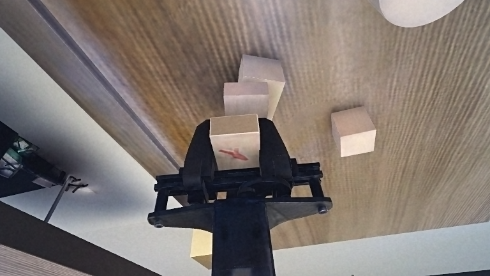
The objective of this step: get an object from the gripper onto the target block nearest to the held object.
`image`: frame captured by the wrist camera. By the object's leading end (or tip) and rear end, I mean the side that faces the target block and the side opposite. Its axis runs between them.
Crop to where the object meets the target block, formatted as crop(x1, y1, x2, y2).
crop(170, 70, 320, 220)
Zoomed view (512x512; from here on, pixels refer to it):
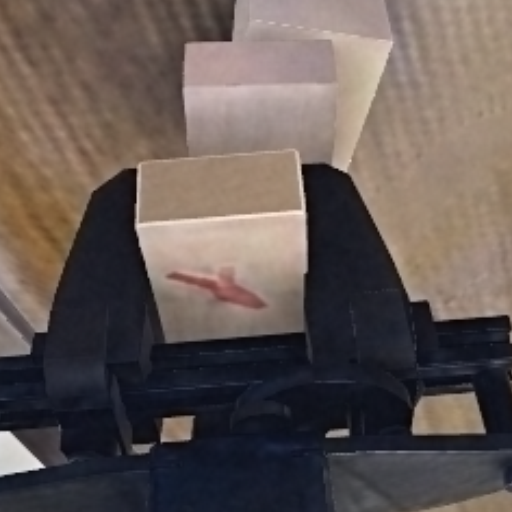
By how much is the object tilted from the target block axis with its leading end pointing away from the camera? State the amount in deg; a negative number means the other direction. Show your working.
If it were straight, the object would be seen about 49° from end-on
It's seen about 53° from end-on
Its rear end leans 53 - 49 = 4° away from the camera, so its leading end points toward the camera
=> -4
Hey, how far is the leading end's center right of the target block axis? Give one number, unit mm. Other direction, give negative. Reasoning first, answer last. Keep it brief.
Leading end at (231, 256), target block at (261, 200)
Gap along the axis ≈ 13.2 mm
Pushed straight on, it lands at (231, 210)
Its miss has a component of 30.3 px left
Scale that way ≈ 4.67 px/mm
Offset = 30.3 / 4.67 = 6.5 mm
=> -6.5
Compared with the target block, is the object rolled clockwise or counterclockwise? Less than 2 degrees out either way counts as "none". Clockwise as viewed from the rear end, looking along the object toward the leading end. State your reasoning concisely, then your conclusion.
Across its leading end, its midline runs from (161, 262) to (301, 251)
Matched to the target block, that would run from (161, 260) to (301, 253)
So it's rolled about 3° counterclockwise
=> Counterclockwise
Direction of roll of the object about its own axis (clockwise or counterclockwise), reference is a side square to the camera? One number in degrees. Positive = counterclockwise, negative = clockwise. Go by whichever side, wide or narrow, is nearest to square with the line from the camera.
+3
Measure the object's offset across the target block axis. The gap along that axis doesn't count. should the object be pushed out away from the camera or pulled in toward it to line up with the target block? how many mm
pulled in toward the camera, 2.8 mm
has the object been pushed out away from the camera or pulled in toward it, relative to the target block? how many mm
pushed out away from the camera, 2.8 mm
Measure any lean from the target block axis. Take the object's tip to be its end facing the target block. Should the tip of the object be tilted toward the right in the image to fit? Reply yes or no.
yes
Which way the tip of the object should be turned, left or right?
It should be turned to the right.
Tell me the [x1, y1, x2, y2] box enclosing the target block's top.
[180, 82, 340, 293]
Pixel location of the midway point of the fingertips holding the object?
(228, 202)
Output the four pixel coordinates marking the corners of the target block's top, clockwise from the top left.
(180, 85), (340, 82), (325, 289), (200, 293)
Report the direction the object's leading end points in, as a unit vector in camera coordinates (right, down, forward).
[-0.06, -0.78, 0.62]
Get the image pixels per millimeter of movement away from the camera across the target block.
3.4
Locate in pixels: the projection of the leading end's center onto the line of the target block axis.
(263, 246)
